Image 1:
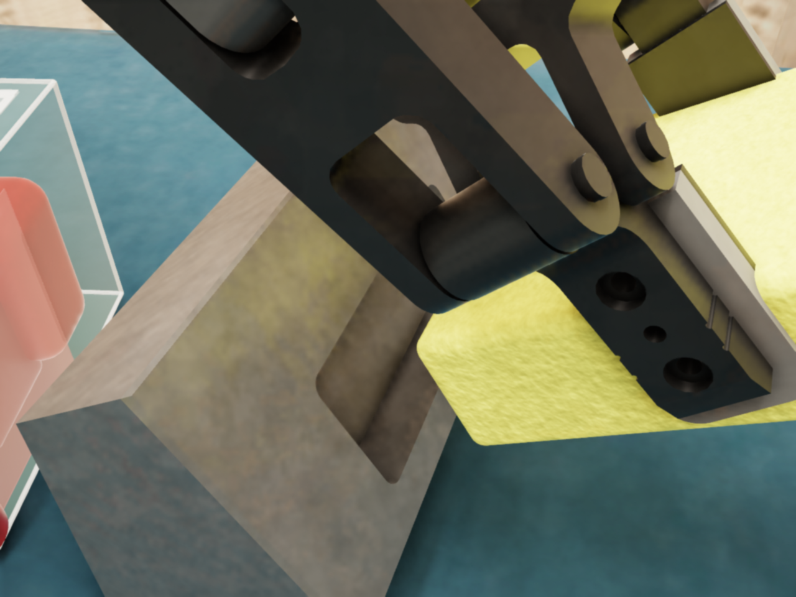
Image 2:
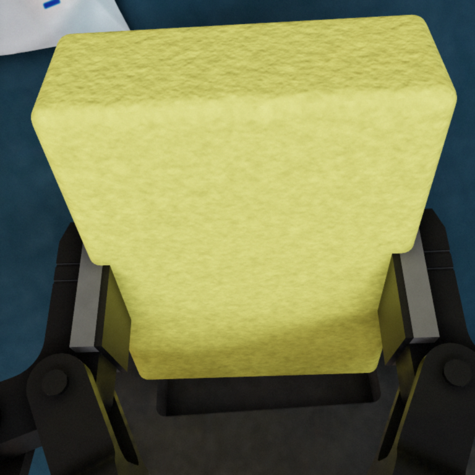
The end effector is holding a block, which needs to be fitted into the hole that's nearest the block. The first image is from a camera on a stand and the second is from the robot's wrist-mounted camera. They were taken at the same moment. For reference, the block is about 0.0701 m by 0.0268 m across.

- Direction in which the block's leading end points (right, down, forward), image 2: [0.06, 0.64, 0.77]
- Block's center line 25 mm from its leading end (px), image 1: x=607, y=263
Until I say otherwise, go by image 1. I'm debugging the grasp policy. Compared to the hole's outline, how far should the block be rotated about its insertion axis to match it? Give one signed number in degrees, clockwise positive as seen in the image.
-2°
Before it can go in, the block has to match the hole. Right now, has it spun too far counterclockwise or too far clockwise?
clockwise
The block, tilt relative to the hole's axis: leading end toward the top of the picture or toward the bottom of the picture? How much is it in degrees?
2° up
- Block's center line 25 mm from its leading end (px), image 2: x=253, y=294
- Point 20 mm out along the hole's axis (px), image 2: x=261, y=337
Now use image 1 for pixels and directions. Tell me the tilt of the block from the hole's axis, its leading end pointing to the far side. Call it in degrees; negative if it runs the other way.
1
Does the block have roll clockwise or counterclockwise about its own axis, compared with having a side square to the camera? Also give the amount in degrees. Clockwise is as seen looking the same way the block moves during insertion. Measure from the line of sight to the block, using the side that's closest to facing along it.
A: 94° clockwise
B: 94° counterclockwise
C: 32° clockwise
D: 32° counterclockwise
D
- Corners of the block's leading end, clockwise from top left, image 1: x=515, y=156, x=559, y=244, x=473, y=450, x=407, y=349
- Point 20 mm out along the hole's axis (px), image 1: x=490, y=300
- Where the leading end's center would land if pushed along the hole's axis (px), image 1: x=414, y=308
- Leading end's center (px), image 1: x=496, y=287
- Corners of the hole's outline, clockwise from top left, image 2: x=160, y=333, x=365, y=318, x=382, y=401, x=155, y=417
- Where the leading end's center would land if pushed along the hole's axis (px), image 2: x=260, y=370
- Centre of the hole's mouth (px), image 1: x=415, y=318
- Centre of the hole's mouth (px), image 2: x=265, y=365
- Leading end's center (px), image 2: x=256, y=339
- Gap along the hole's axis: 22.1 mm
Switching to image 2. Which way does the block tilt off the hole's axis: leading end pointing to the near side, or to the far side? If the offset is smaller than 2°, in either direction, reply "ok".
ok
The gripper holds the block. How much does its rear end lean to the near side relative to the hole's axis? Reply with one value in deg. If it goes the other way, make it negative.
-1
